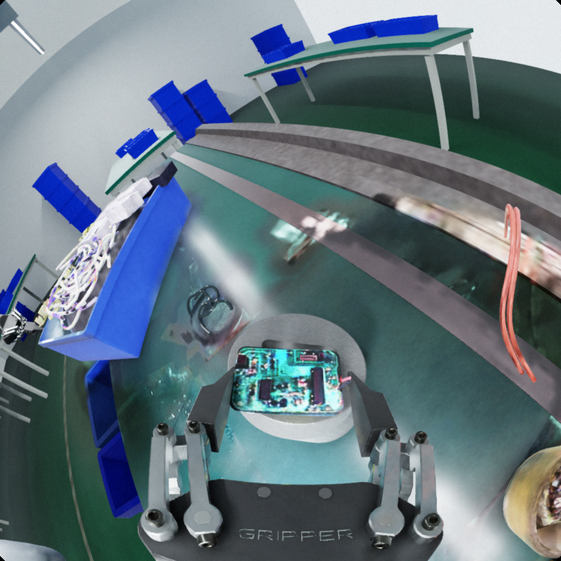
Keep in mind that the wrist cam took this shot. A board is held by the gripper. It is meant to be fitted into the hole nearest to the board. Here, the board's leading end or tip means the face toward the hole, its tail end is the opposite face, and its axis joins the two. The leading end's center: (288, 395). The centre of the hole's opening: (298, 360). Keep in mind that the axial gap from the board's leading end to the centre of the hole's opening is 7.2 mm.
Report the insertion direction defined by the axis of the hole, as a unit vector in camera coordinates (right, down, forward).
[-0.03, 0.81, 0.59]

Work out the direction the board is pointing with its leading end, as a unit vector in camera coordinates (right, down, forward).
[-0.02, 0.73, 0.68]

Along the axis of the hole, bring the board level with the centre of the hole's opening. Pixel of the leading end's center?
(287, 401)

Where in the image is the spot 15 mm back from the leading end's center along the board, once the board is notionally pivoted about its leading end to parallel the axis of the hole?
(289, 383)

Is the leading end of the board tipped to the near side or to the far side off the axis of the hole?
Far side

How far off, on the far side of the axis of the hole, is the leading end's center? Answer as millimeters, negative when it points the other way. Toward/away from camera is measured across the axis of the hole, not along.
-34.8

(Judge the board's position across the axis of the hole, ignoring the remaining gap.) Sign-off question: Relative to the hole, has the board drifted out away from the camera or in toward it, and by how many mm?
In toward the camera, 34.8 mm

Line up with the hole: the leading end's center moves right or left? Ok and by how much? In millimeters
Right, 3.8 mm

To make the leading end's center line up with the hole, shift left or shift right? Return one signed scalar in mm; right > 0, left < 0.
3.8
